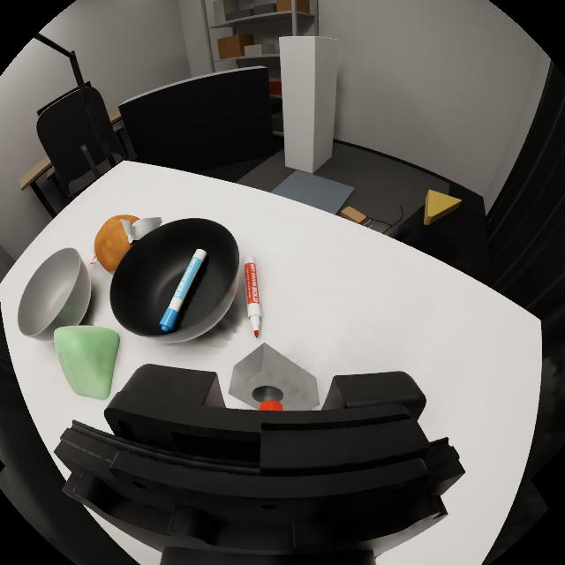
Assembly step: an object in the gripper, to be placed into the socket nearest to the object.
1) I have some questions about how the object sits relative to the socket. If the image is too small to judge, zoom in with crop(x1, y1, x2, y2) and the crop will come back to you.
crop(220, 320, 320, 420)
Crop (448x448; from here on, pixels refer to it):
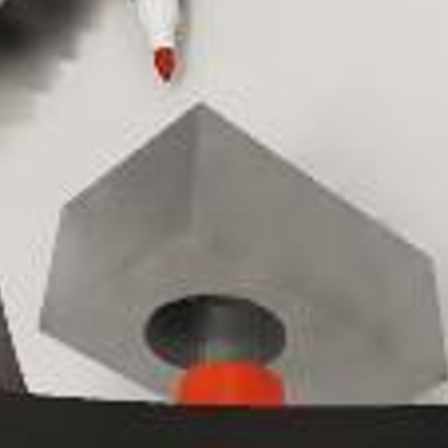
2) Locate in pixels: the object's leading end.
[231, 390]
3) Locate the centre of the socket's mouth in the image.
[215, 337]
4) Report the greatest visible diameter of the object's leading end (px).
113
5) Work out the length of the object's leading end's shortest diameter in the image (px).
58
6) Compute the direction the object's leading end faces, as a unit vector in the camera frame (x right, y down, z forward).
[0.00, -0.46, 0.89]
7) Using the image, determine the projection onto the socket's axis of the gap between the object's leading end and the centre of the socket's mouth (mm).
21.9
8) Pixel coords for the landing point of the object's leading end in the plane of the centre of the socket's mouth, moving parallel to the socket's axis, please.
[235, 282]
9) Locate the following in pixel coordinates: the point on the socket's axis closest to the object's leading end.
[209, 441]
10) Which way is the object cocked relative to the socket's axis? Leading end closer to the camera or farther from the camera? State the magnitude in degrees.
0°
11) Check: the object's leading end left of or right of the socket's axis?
right
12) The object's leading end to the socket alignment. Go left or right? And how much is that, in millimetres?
3.0 mm left
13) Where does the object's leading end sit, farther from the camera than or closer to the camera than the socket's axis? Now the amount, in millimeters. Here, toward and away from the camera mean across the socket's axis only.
16.2 mm closer
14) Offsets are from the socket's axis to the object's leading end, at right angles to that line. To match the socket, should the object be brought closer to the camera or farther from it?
Farther
